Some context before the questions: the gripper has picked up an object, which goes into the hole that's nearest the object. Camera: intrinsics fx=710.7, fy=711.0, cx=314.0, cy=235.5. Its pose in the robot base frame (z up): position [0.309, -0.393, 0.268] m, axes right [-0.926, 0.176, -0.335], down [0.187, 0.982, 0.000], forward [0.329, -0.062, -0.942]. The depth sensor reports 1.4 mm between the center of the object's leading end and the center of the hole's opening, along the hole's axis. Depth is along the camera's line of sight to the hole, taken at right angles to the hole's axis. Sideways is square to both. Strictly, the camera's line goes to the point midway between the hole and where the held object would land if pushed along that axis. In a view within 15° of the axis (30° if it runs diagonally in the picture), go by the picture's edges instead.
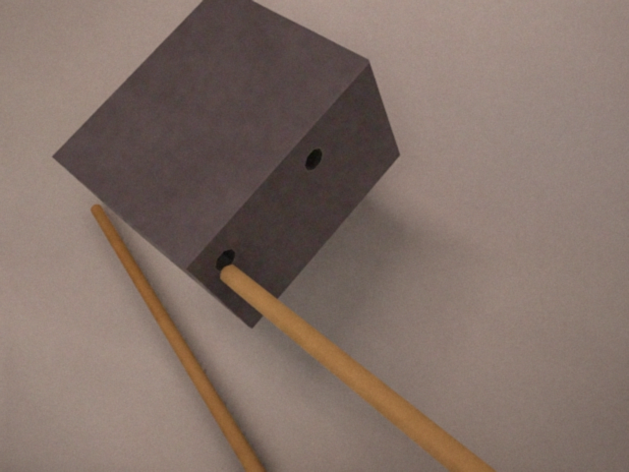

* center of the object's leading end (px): (225, 270)
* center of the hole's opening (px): (225, 260)
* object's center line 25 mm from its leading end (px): (299, 330)
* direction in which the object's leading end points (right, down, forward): [-0.72, -0.51, 0.47]
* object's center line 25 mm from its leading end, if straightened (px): (298, 330)
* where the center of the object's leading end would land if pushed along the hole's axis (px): (221, 267)
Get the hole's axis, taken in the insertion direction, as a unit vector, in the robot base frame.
[0.73, -0.65, -0.22]
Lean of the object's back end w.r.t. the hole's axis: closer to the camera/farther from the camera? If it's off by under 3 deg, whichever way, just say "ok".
ok
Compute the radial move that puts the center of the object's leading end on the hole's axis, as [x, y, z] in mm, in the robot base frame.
[-1.4, -1.6, -0.1]
